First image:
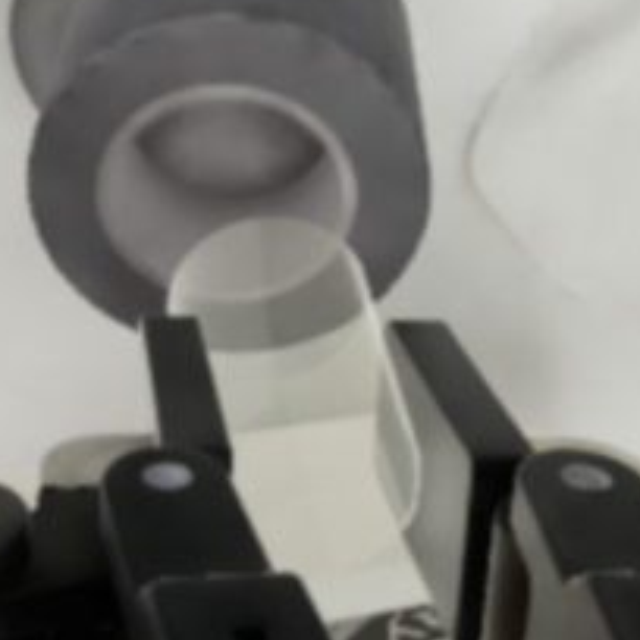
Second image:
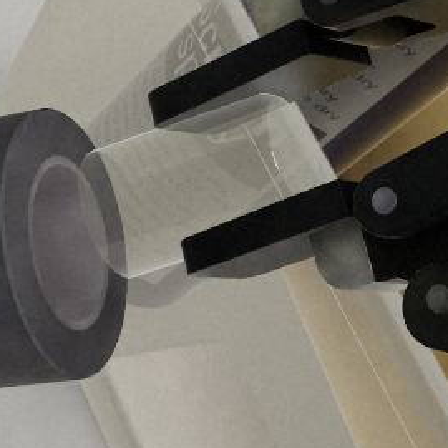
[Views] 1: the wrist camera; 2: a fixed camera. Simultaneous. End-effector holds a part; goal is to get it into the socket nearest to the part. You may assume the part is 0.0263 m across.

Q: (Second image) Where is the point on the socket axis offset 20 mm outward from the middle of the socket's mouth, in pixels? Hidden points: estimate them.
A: (166, 227)
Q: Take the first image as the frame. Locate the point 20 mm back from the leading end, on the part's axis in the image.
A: (288, 394)
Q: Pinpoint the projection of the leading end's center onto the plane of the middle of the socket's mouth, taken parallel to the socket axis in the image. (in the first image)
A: (267, 286)
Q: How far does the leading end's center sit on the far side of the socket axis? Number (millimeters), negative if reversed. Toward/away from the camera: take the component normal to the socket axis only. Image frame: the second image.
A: 15
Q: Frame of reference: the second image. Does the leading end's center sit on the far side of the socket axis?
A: yes
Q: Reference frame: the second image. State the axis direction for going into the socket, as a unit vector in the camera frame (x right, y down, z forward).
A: [-0.85, 0.12, 0.51]
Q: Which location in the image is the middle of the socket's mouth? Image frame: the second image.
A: (69, 242)
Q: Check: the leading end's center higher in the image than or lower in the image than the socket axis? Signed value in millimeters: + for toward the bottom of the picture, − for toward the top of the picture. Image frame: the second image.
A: -4
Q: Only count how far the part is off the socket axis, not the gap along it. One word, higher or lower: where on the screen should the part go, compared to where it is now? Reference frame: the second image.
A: lower
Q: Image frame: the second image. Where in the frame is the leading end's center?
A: (113, 214)
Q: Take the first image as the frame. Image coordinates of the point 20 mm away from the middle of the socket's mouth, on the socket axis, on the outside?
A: (217, 289)
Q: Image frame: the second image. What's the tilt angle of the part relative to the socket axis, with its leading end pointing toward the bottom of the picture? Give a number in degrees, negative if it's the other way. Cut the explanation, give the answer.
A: 9
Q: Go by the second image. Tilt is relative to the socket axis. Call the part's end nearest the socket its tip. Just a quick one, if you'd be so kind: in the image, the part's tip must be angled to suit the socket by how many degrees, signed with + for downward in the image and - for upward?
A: -9°
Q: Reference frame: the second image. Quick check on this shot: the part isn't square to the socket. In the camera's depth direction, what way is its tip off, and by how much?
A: Away from the camera, 2°
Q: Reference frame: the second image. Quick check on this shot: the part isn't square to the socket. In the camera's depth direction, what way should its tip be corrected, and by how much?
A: Toward the camera, 2°
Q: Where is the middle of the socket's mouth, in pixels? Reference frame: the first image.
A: (224, 198)
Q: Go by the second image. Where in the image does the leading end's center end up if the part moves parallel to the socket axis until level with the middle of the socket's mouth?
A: (98, 216)
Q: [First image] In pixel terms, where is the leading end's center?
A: (266, 301)
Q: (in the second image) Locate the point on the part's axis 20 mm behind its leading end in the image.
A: (203, 183)
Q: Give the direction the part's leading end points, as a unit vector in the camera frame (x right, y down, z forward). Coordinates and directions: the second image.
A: [-0.80, 0.27, 0.54]
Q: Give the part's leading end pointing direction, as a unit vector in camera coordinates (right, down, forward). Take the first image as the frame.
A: [0.00, -0.50, 0.86]
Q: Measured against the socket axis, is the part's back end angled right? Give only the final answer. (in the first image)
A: yes
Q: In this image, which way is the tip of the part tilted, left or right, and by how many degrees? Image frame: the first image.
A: Left, 8 degrees
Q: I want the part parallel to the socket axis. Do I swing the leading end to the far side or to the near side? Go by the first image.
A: near side
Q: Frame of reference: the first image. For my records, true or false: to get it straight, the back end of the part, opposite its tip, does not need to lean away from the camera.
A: False
